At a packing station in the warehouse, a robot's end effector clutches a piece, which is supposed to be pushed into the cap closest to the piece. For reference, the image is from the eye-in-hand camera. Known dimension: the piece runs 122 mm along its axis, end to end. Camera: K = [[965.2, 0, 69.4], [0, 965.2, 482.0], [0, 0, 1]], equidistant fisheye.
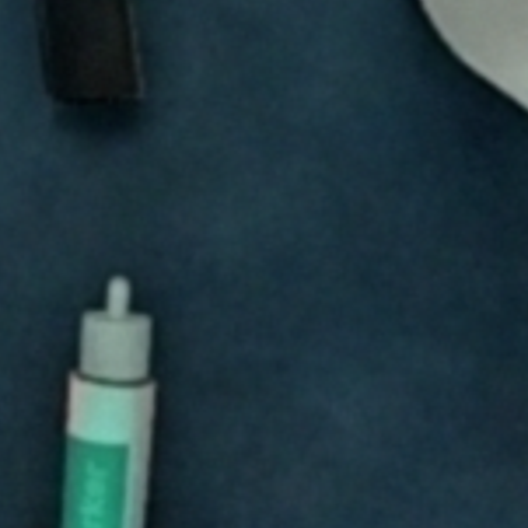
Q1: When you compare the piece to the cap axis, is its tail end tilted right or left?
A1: left

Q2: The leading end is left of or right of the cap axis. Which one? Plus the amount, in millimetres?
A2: 0.3 mm right
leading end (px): (119, 277)
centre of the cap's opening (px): (97, 100)
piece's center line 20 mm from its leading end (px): (112, 381)
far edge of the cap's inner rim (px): (98, 102)
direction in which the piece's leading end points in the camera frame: [0.05, -0.94, -0.33]
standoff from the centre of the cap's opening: 33.1 mm
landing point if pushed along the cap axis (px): (99, 100)
